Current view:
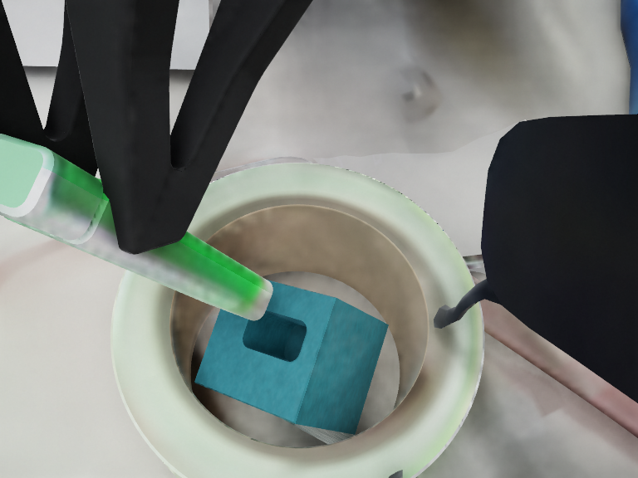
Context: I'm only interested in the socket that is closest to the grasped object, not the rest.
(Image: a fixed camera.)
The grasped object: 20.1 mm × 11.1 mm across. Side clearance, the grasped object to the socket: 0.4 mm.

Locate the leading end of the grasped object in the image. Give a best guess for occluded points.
(237, 292)

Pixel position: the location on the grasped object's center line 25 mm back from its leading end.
(192, 269)

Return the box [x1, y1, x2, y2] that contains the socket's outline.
[239, 306, 309, 364]

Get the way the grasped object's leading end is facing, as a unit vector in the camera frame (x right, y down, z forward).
[0.29, 0.28, 0.92]

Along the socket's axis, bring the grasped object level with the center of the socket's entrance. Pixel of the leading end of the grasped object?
(279, 310)

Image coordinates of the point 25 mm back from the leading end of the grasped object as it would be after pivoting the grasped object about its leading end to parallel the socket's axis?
(172, 264)

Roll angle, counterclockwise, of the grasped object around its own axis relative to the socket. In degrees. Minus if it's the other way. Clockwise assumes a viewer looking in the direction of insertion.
-3

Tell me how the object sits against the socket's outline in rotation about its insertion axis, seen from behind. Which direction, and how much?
Clockwise, 3 degrees

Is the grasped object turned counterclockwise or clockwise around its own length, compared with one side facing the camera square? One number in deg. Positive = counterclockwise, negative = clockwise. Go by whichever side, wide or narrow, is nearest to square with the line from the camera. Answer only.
6

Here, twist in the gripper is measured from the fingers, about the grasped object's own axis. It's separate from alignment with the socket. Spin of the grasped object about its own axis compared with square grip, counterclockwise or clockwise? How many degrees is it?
2° clockwise

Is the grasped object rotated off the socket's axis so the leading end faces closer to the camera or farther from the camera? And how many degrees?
14° farther
